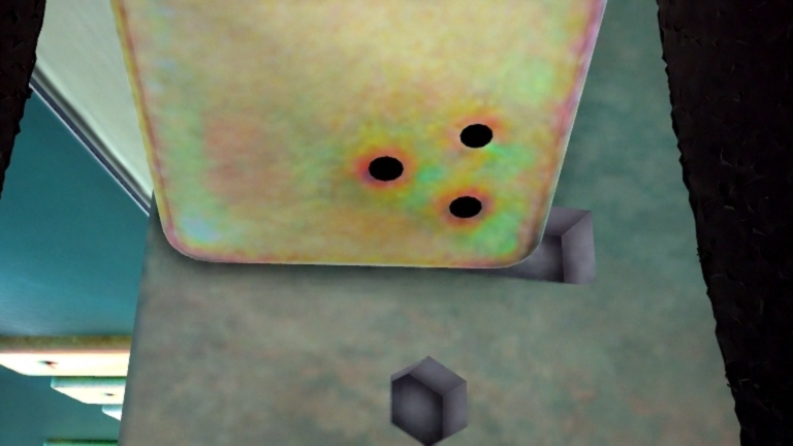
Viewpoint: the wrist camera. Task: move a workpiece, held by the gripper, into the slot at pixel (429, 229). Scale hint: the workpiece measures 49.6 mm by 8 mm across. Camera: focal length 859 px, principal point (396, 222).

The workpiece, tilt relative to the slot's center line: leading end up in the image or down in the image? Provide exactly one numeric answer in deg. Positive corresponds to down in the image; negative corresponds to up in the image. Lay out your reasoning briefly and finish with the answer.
Leading end at (354, 248)
30 mm back along its center line: (357, 76)
If it were straight, that would be at (411, 151)
The difference has a component of 77.7 px up in the image
At about 8.03 px/mm, that's 77.7 / 8.03 = 9.7 mm
Its back end leans asin(9.7 / 30) = 19° that way, so its leading end points down in the image
Answer: +19

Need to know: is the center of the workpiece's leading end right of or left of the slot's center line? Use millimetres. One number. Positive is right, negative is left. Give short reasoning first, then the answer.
Leading end at (354, 248), slot at (429, 229)
Gap along the axis ≈ 7.1 mm
Pushed straight in, it lands at (344, 265)
Its miss has a component of 85.2 px left
Scale that way ≈ 6.57 px/mm
Offset = 85.2 / 6.57 = 13.0 mm
Answer: -13.0

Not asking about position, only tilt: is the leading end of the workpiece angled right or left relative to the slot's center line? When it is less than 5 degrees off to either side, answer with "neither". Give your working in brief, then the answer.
Leading end at (354, 248)
30 mm back along its center line: (357, 76)
If it were straight, that would be at (411, 151)
The difference has a component of 50.2 px left
At about 8.99 px/mm, that's 50.2 / 8.99 = 5.6 mm
Its back end leans asin(5.6 / 30) = 11° that way, so its leading end points right
Answer: Right

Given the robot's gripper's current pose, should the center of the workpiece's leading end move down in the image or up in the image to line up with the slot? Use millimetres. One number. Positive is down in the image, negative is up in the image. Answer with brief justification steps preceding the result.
Leading end at (354, 248), slot at (429, 229)
Gap along the axis ≈ 7.1 mm
Pushed straight in, it lands at (344, 265)
Its miss has a component of 43.5 px down in the image
Scale that way ≈ 6.3 px/mm
Offset = 43.5 / 6.3 = 6.9 mm
Answer: -6.9

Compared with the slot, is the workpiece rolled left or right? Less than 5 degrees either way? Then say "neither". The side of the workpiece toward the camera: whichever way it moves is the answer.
neither

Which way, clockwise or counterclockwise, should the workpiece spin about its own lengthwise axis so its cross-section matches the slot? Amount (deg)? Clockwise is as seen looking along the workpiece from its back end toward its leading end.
Counterclockwise, 1 degree
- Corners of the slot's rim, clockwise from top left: (252, 168), (591, 210), (597, 286), (244, 250)
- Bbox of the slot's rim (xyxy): [244, 168, 597, 286]
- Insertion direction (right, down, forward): [-0.25, 0.37, 0.90]
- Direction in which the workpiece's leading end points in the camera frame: [-0.05, 0.66, 0.75]
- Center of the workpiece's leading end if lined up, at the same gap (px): (443, 211)
